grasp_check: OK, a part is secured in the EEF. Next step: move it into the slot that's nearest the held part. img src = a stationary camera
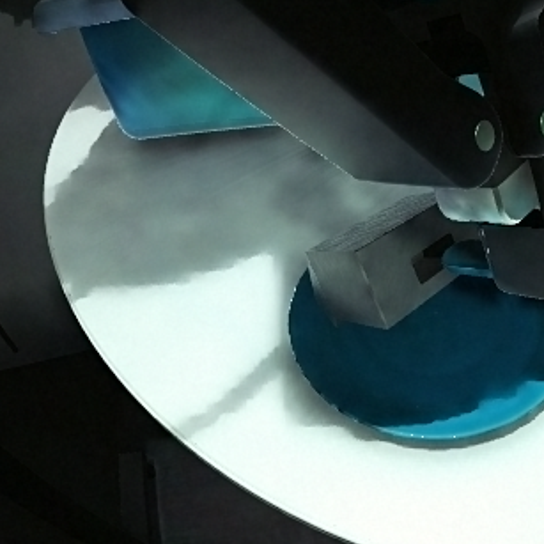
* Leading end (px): [447, 254]
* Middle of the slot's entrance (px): [436, 257]
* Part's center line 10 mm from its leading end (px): [472, 256]
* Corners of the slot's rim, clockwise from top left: [409, 258], [450, 231], [460, 256], [420, 285]
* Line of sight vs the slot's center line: 43°
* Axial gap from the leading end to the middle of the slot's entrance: 2.9 mm
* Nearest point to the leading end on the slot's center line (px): [442, 257]
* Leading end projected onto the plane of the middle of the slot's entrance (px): [440, 254]
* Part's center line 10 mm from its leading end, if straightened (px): [471, 254]

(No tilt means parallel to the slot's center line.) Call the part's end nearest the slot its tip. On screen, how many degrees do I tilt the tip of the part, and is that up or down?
4°, down

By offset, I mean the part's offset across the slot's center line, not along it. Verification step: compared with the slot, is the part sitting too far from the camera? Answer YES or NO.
YES

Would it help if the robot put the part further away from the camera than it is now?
No

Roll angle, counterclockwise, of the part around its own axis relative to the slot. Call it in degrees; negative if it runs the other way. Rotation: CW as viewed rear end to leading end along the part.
11
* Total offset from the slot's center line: 2.2 mm
